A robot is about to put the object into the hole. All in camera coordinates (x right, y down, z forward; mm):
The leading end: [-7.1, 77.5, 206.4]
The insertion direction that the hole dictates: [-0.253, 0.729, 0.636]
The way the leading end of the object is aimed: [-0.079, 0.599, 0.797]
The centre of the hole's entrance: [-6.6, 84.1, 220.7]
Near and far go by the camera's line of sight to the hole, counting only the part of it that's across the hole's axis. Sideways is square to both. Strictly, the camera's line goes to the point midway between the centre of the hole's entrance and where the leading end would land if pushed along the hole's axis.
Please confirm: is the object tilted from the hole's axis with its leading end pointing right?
yes
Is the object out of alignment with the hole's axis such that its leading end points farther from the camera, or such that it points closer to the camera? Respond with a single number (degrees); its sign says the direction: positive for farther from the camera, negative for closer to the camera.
14.9
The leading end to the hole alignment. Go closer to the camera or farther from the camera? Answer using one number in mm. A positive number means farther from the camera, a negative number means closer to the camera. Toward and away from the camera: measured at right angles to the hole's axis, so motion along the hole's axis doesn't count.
8
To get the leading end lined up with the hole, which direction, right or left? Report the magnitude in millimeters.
right, 1 mm
